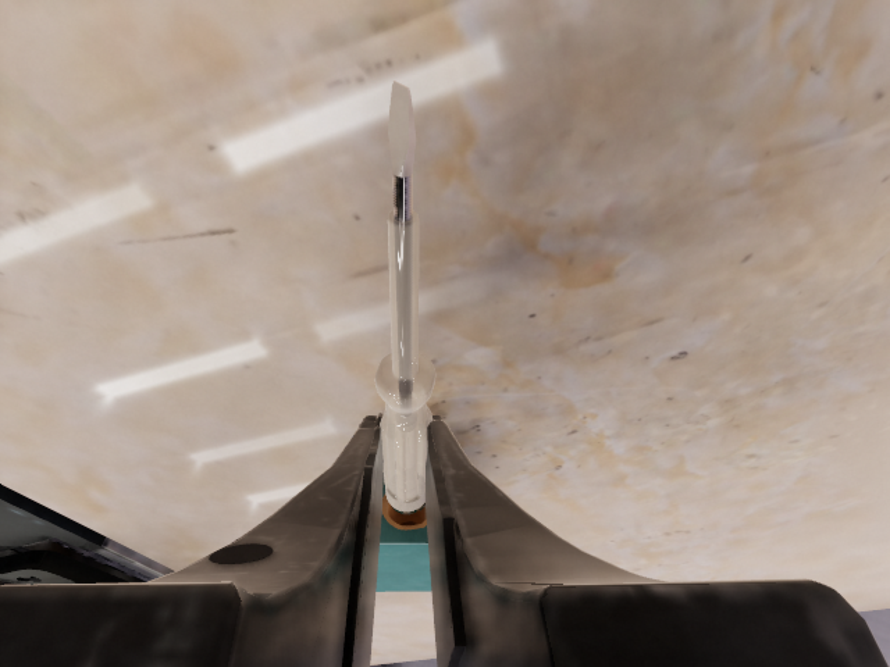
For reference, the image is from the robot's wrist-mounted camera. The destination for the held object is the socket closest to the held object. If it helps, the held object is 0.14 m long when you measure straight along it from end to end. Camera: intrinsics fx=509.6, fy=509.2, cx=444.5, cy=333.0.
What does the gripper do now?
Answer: Swing the held object's back end 5° away from the camera, pivoting on its leading end. Shift the held object 2 mm away from the camera. Then guide it straight in.

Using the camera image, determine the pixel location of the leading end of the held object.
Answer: (407, 497)

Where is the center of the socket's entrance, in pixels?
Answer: (408, 505)

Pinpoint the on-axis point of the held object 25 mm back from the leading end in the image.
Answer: (406, 465)

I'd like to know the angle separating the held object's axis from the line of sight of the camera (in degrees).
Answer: 22

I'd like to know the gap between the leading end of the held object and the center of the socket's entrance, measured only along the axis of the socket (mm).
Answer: 10

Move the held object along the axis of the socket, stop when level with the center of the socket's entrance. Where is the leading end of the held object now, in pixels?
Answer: (407, 510)

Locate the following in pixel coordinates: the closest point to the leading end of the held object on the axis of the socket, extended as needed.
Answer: (408, 492)

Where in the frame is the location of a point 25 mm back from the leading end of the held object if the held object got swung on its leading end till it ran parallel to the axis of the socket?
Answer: (406, 459)

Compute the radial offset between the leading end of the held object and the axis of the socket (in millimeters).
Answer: 2
